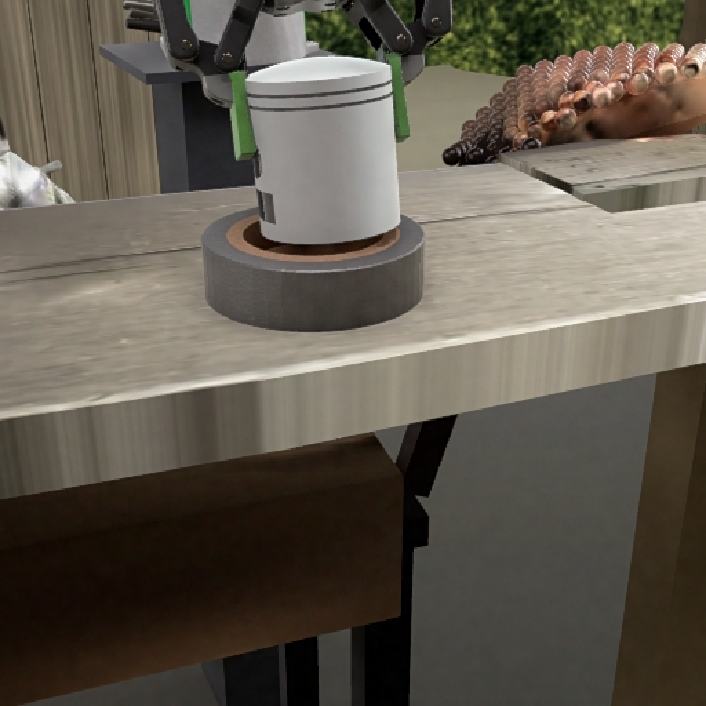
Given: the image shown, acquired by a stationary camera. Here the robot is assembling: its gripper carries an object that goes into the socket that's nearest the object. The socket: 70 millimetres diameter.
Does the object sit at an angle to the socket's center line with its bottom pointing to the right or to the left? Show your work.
Bottom at (330,225)
50 mm back along its center line: (321,123)
If it were straight, that would be at (329,123)
The difference has a component of 8.0 px to the left
At about 2.1 px/mm, that's 8.0 / 2.1 = 3.8 mm
Its rear end leans asin(3.8 / 50) = 4° that way, so its bottom points to the right
Answer: Right
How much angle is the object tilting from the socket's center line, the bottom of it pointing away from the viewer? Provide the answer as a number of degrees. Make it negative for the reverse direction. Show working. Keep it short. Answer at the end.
If it were straight, the object would be seen about 72° from end-on
It's seen about 76° from end-on
Its rear end leans 76 - 72 = 4° away from the viewer, so its bottom points toward the viewer
Answer: -4
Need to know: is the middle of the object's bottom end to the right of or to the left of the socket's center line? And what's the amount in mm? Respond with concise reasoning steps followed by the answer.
Bottom at (330,225), socket at (313,232)
Gap along the axis ≈ 3.5 mm
Pushed straight in, it lands at (330,231)
Its miss has a component of 17.2 px to the right
Scale that way ≈ 2.01 px/mm
Offset = 17.2 / 2.01 = 8.6 mm
Answer: Right, 8.6 mm
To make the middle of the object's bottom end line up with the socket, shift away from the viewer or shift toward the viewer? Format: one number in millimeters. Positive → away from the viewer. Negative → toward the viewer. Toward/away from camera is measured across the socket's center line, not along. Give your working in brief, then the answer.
Bottom at (330,225), socket at (313,232)
Gap along the axis ≈ 3.5 mm
Pushed straight in, it lands at (330,231)
Its miss has a component of 0.6 px away from the viewer
Scale that way ≈ 0.63 px/mm
Offset = 0.6 / 0.63 = 1.0 mm
Answer: -1.0
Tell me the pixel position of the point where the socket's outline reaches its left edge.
(242,233)
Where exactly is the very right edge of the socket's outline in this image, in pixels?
(384,231)
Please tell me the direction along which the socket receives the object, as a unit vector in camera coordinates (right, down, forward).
[0.00, 0.91, 0.42]
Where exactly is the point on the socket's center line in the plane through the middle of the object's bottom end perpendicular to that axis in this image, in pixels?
(313,225)
